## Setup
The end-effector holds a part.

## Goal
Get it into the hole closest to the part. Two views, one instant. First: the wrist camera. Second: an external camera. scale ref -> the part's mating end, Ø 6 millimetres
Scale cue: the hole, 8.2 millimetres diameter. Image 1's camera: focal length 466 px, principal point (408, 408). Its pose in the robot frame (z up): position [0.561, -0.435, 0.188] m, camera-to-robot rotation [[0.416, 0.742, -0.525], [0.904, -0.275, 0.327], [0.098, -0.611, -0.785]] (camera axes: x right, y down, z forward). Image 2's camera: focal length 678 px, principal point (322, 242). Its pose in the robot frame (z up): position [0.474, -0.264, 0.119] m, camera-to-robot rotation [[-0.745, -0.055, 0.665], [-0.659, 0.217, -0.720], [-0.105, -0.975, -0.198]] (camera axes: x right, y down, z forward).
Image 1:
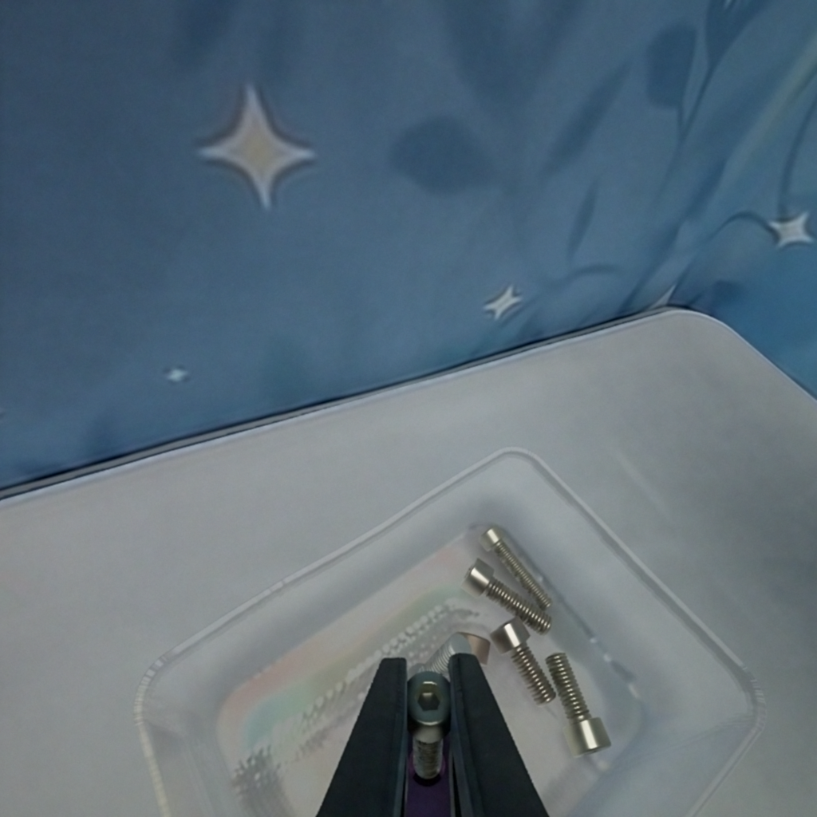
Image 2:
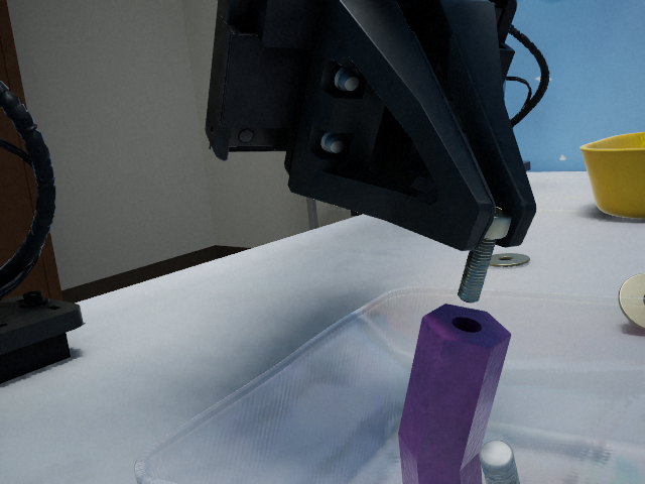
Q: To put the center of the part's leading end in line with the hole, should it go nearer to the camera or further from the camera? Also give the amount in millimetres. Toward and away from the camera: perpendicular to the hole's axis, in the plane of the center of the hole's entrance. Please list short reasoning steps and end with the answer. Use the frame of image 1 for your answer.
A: Image 1: leading end at (427, 763), hole at (426, 764)
Image 2: leading end at (467, 298), hole at (466, 324)
Let g be the gap along the axis, d the offset away from image 1's camera, and s the offset to the right in image 1
s ≈ 0.1 mm
In image 1 it looks 0.1 mm out along the axis: 0.28 g + 0.96 d = 0.1
In image 2 it looks 7.0 mm out along the axis: 0.89 g - 0.35 d - 0.3 s = 7.0
Solving: g = 7.1 mm, d = -2.0 mm
Final answer: 2.0 mm further

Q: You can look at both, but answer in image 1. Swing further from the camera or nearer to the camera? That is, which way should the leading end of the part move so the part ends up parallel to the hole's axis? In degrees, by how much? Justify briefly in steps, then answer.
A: Leading end at (427, 763)
20 mm back along its center line: (428, 715)
If it were straight, that would be at (426, 725)
The difference has a component of 10.0 px further from the camera
At about 5.98 px/mm, that's 10.0 / 5.98 = 1.7 mm
Its tail end leans asin(1.7 / 20) = 5° that way, so its leading end points nearer to the camera
Final answer: 5 degrees further
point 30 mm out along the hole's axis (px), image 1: (425, 707)
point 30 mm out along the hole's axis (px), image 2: (490, 223)
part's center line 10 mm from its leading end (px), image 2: (476, 266)
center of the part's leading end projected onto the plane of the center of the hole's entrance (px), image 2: (462, 321)
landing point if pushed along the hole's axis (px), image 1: (427, 774)

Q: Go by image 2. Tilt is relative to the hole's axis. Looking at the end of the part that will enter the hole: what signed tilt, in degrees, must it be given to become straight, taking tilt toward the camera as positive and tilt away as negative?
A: 4°

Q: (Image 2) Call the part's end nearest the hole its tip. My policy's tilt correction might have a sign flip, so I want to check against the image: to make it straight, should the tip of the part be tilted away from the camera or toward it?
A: The tip should be tilted toward the camera.
